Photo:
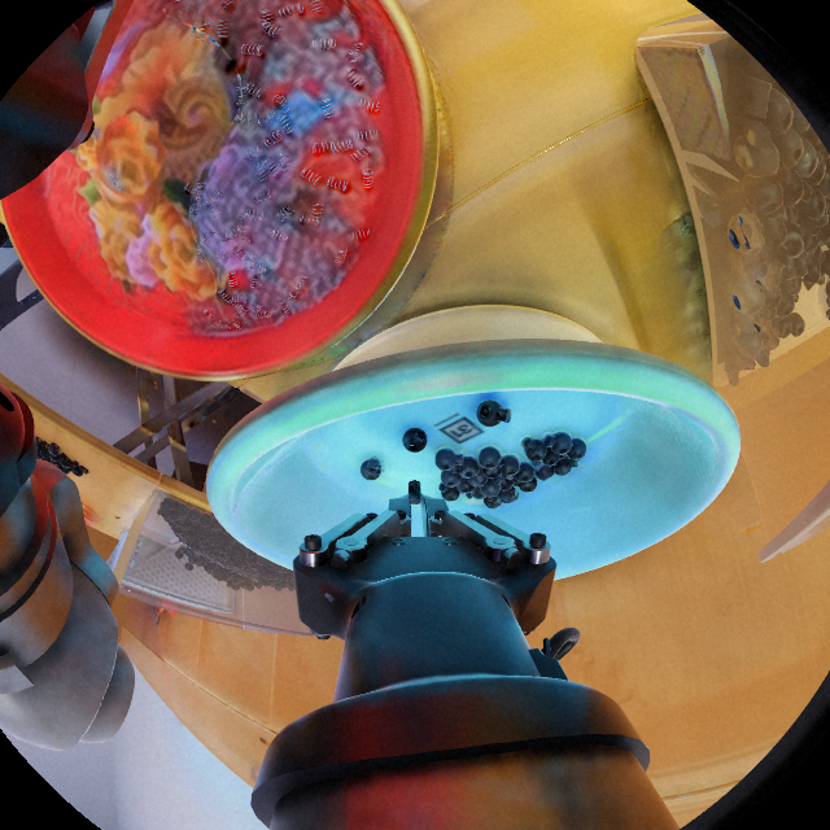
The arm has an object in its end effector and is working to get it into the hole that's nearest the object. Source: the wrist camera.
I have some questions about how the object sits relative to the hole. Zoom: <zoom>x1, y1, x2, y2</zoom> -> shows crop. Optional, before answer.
<zoom>350, 410, 480, 540</zoom>
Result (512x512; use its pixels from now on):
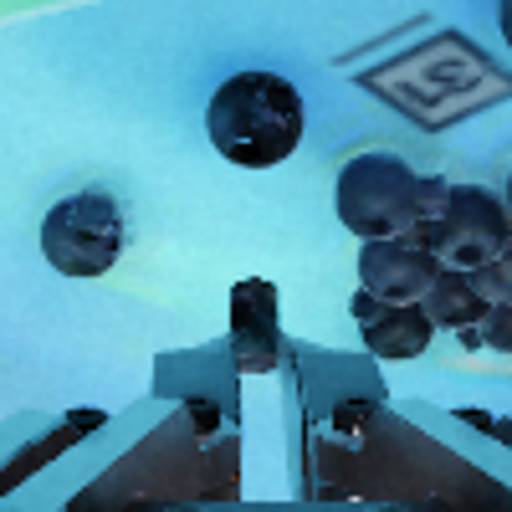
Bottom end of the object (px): (254, 278)
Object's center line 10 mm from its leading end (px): (254, 333)
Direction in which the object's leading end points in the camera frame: [-0.02, -0.80, 0.60]
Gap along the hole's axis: 26 mm
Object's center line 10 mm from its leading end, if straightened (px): (254, 332)
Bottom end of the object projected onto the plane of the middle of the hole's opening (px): (254, 147)
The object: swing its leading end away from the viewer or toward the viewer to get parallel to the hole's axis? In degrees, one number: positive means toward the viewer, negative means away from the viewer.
-1
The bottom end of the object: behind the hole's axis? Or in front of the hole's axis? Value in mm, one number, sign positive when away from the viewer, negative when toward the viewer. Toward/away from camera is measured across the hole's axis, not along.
-2
